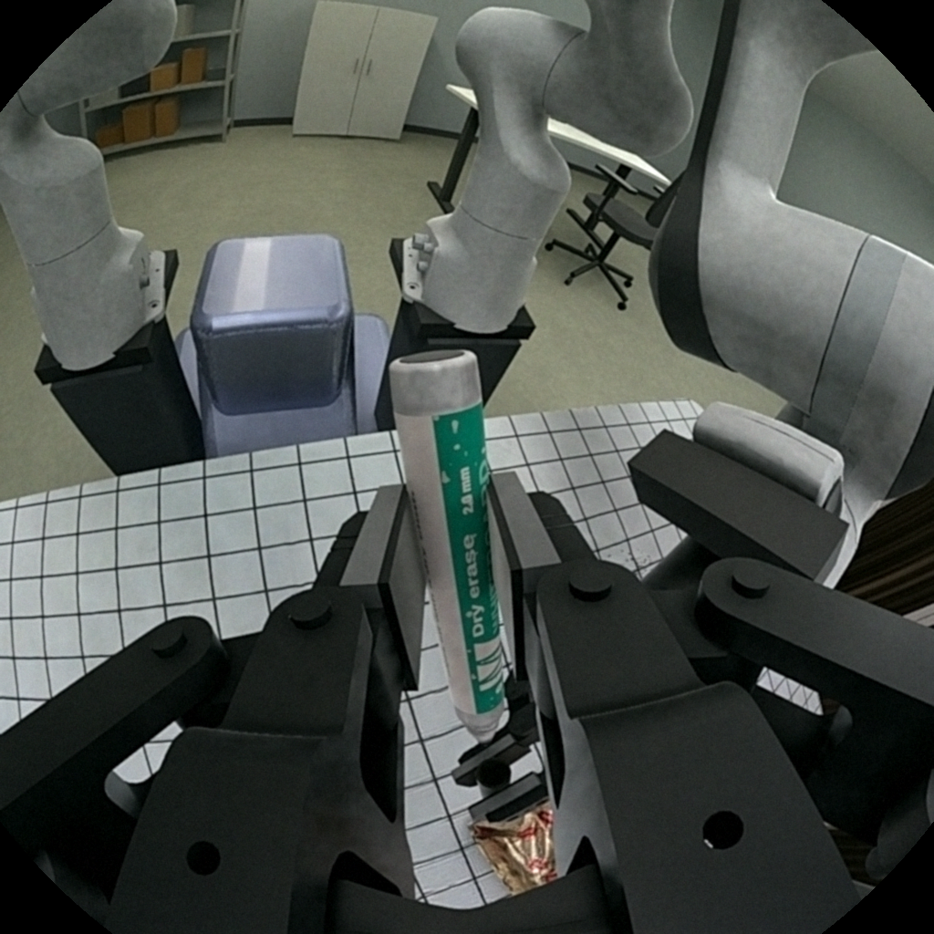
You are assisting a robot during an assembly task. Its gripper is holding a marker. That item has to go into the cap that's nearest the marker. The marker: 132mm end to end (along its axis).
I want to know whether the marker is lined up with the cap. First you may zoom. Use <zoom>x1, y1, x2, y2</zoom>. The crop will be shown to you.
<zoom>410, 680, 560, 830</zoom>
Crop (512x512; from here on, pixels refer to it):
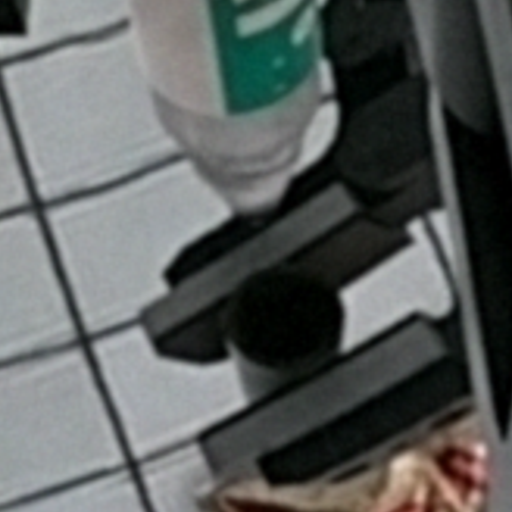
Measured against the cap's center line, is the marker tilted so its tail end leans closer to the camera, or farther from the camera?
Farther
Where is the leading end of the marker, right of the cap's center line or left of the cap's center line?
Left
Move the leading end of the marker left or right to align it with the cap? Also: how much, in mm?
2 mm right
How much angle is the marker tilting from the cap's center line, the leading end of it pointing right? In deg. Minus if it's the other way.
+1
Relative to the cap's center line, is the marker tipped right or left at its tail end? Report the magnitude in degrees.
1° left
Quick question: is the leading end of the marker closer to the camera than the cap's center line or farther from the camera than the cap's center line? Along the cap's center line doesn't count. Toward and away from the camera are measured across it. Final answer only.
Closer
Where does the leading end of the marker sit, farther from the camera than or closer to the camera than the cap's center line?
Closer
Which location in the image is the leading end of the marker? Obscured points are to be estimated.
(256,218)
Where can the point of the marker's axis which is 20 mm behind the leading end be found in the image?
(242,132)
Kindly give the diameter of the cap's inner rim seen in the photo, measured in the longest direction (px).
101
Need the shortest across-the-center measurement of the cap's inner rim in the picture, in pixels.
85
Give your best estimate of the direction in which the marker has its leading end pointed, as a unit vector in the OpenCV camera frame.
[0.10, 0.90, 0.41]
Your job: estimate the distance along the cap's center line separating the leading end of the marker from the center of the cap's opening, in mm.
40
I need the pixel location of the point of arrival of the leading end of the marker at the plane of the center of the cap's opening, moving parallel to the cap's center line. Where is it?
(268,333)
